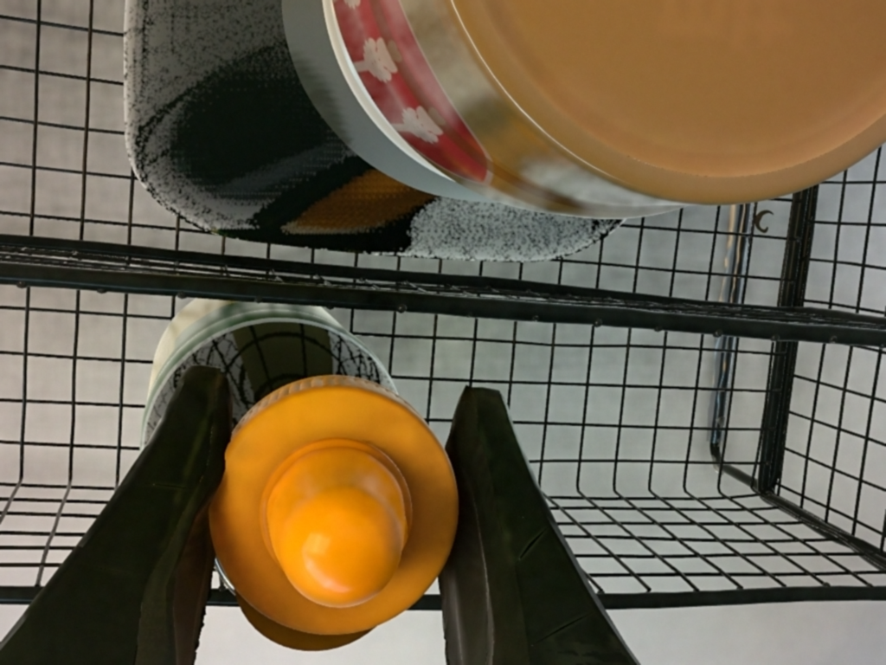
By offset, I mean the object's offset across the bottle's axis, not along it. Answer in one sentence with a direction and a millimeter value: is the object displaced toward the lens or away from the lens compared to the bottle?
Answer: It is displaced 12.5 mm toward the lens.
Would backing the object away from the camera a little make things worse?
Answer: No
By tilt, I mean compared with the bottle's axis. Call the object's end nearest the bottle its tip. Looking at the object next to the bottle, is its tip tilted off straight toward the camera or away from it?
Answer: Its tip is tilted off away from the camera.
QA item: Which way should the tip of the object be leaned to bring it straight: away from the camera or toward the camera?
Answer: The tip should be leaned 12° toward the camera.
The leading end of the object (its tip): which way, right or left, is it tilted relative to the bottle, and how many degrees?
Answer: Right, 3°
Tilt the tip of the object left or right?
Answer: Left
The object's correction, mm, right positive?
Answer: -5.6 mm
